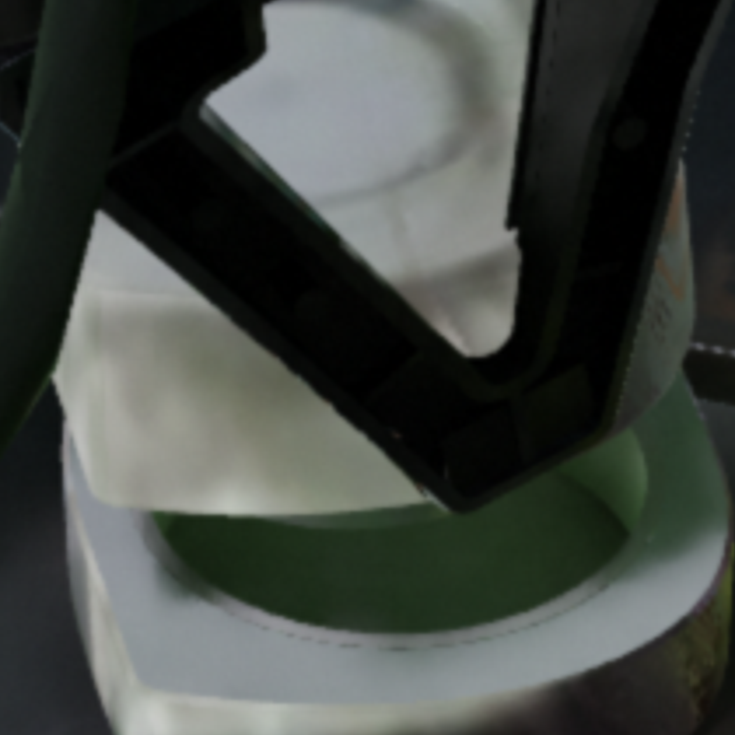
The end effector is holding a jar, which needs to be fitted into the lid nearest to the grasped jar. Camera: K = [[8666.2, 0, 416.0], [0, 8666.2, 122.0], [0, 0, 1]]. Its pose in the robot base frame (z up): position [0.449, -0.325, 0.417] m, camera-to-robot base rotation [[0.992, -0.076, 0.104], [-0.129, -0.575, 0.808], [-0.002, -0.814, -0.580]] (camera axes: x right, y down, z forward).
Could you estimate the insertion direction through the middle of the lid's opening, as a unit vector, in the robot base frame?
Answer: [0.00, 0.00, -1.00]

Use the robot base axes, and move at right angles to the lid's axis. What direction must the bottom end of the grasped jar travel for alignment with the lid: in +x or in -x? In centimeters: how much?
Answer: +x, 0.2 cm

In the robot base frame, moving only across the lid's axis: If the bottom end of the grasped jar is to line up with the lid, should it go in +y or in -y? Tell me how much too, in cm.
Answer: -y, 0.4 cm

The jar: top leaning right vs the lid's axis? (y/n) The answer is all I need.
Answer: no

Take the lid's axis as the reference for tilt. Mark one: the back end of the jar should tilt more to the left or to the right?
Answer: right

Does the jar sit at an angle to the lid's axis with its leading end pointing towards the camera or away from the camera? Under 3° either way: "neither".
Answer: neither

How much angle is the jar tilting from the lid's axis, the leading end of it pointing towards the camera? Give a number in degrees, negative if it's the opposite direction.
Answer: -1

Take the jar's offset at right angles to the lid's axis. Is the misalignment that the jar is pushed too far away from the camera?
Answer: Yes

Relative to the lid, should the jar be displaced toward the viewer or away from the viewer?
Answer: Toward the viewer
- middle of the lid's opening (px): (396, 475)
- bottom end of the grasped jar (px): (364, 381)
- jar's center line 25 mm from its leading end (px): (346, 116)
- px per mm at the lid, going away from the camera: 8.1
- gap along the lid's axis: 0.6 cm
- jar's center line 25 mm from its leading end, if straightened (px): (363, 112)
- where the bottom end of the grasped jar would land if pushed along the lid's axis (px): (365, 444)
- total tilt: 3°
